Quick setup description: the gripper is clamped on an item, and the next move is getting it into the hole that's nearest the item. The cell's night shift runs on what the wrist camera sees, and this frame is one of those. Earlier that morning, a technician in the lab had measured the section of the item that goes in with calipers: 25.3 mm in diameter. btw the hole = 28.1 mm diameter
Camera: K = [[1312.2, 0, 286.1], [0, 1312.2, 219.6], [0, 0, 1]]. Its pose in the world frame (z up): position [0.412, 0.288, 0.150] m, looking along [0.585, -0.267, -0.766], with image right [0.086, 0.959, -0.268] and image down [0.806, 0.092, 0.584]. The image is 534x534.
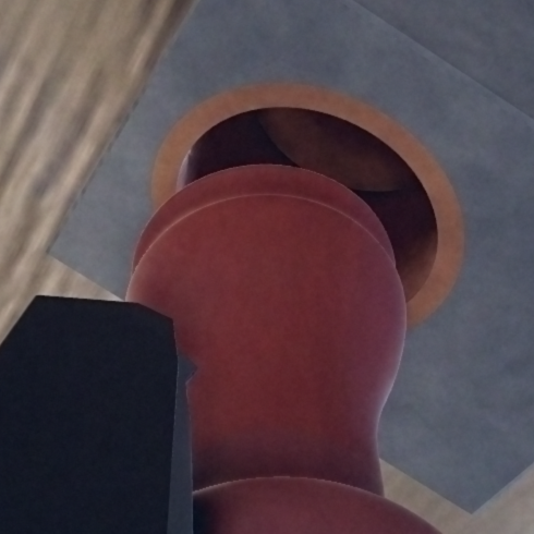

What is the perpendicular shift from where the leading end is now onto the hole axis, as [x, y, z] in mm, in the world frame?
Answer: [3.7, 0.1, 0.0]
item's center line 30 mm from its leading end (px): [272, 497]
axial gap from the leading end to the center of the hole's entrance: 13.3 mm
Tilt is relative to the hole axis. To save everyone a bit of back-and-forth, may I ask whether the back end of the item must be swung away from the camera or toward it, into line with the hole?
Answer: Away
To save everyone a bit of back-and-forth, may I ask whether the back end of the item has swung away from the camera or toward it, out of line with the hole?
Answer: Toward
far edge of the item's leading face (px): [226, 373]
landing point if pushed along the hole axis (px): [300, 194]
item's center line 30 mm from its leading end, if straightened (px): [154, 513]
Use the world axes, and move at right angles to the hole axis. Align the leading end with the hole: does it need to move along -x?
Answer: no
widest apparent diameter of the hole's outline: 271 px
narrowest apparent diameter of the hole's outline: 207 px
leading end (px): [263, 274]
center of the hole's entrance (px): [303, 223]
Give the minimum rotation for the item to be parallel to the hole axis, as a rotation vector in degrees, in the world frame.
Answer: [18, 4, 0]
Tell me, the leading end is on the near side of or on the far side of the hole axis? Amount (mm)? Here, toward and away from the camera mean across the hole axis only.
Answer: near side, 3.3 mm
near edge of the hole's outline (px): [349, 122]
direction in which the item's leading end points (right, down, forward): [-0.04, -0.52, 0.85]
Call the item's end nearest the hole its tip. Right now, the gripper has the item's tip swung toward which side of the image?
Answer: Left
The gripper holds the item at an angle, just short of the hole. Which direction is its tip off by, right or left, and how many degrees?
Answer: Left, 15 degrees
